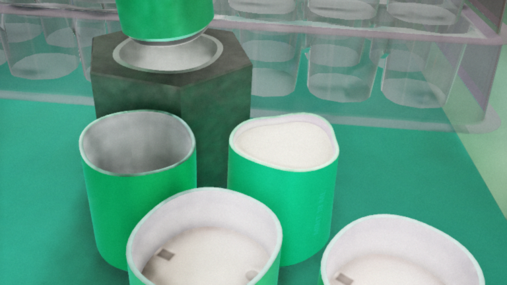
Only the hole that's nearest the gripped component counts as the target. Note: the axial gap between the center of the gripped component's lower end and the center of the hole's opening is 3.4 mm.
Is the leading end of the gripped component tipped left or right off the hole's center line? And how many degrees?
right, 7°
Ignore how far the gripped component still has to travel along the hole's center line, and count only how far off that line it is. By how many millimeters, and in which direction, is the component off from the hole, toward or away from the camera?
4.6 mm away from the camera
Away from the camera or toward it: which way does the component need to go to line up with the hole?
toward
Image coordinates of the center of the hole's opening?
(169, 49)
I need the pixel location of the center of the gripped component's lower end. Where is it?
(171, 34)
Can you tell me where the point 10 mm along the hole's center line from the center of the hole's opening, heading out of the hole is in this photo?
(168, 19)
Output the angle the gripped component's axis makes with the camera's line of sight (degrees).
70°
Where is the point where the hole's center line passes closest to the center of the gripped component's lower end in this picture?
(169, 39)
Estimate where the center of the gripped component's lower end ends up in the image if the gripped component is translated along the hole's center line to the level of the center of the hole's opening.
(171, 43)
